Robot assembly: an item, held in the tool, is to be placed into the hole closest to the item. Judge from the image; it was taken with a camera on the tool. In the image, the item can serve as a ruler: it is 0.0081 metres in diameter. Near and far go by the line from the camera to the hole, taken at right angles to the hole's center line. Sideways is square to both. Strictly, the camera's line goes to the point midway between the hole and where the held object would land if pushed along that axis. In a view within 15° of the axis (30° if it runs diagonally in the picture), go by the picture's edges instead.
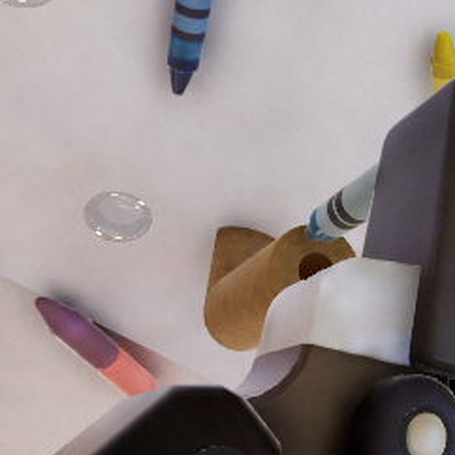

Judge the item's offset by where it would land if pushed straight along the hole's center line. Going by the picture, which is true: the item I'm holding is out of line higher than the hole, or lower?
higher
